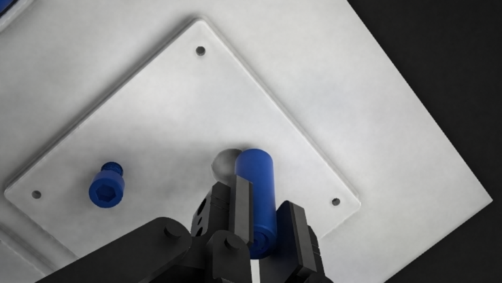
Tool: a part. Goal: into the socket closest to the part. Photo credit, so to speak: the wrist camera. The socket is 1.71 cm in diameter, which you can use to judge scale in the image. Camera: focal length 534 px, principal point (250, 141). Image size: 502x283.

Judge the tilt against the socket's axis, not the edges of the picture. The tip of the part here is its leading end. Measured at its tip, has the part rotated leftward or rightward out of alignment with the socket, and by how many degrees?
Rightward, 9°

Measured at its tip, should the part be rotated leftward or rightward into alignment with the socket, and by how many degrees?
Leftward, 9°

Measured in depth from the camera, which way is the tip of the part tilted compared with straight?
Toward the camera

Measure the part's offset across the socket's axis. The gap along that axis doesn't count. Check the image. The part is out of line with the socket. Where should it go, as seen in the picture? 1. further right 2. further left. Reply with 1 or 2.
2
